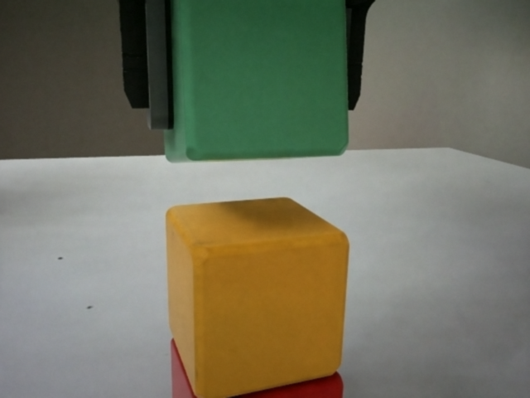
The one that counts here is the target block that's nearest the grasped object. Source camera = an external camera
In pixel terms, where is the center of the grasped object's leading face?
(249, 159)

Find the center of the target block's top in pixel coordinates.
(250, 218)

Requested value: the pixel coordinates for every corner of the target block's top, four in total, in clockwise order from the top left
(165, 204), (289, 195), (352, 234), (195, 250)

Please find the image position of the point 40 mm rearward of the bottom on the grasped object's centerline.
(244, 32)

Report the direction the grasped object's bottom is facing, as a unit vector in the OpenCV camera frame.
[0.04, 1.00, 0.07]

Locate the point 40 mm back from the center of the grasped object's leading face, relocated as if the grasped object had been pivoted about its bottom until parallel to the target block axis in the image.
(251, 27)

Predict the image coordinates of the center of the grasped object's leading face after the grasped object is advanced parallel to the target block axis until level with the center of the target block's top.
(248, 214)

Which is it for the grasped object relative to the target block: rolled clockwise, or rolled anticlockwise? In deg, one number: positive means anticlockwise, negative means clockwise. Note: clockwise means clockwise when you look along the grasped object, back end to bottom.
-1.8

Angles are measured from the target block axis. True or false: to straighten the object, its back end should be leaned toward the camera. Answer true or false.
true

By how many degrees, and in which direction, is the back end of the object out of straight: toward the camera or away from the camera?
11.2°, away from the camera

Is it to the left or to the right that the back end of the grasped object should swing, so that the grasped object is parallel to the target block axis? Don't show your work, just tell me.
Right

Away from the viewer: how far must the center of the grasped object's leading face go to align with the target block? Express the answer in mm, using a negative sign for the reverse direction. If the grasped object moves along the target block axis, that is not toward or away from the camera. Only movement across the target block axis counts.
-3.5

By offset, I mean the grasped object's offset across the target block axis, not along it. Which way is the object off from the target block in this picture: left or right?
left

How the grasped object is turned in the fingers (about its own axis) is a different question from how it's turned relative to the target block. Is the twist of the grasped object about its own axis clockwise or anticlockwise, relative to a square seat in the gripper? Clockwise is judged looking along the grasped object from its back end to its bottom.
Anticlockwise

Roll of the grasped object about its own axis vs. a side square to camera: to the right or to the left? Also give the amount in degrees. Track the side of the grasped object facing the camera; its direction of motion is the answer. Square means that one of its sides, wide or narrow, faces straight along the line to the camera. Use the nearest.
Right, 16.7°
